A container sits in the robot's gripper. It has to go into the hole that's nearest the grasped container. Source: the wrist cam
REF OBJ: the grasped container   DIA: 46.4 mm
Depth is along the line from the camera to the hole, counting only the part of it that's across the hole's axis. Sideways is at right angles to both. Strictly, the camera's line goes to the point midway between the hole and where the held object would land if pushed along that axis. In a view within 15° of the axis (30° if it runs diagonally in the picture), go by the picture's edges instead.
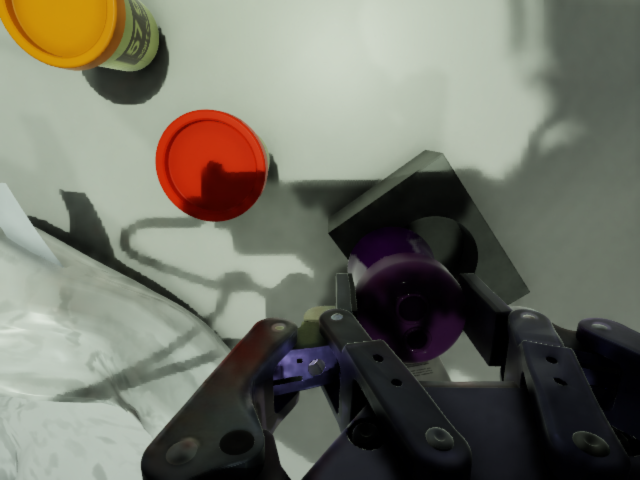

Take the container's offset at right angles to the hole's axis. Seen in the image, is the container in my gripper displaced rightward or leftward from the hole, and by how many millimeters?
Leftward, 20.6 mm
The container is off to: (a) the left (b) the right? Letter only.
a
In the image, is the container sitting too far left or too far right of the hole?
Left
